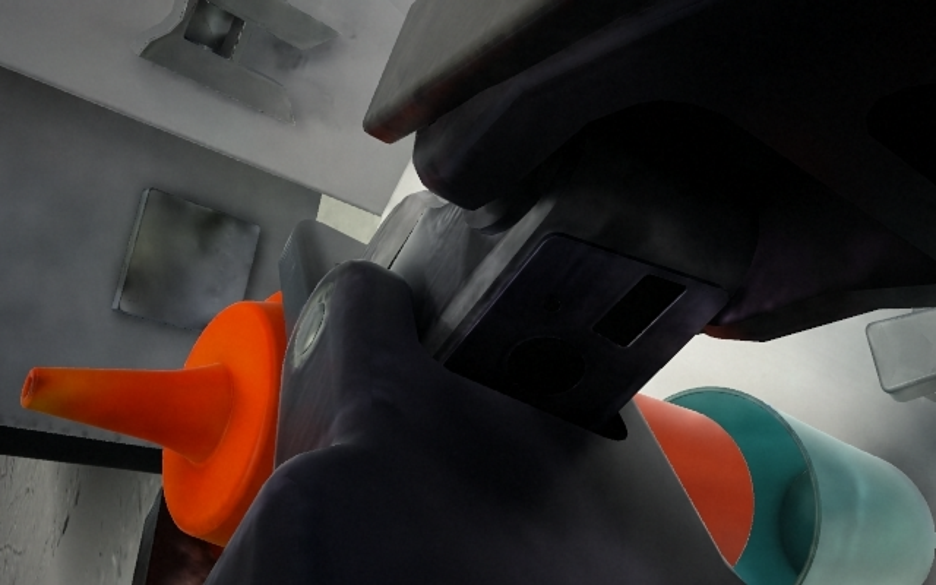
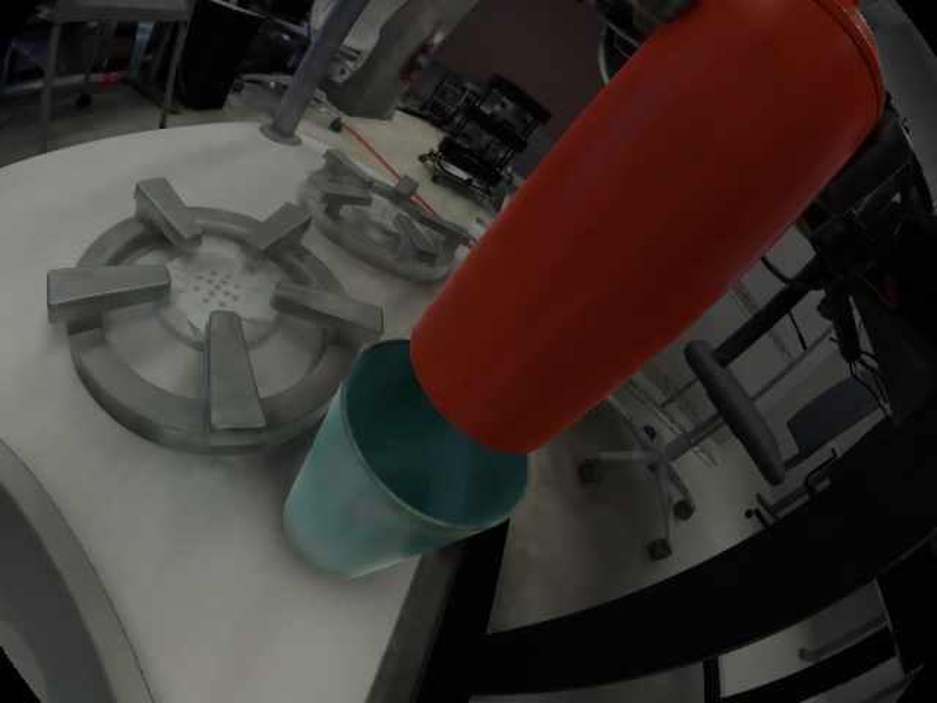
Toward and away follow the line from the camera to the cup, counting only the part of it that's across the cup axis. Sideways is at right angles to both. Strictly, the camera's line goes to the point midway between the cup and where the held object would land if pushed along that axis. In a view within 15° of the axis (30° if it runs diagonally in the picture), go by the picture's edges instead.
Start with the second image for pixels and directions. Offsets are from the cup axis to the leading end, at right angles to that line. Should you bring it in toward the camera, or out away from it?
In toward the camera
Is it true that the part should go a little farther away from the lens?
No
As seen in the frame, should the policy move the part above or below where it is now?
Below
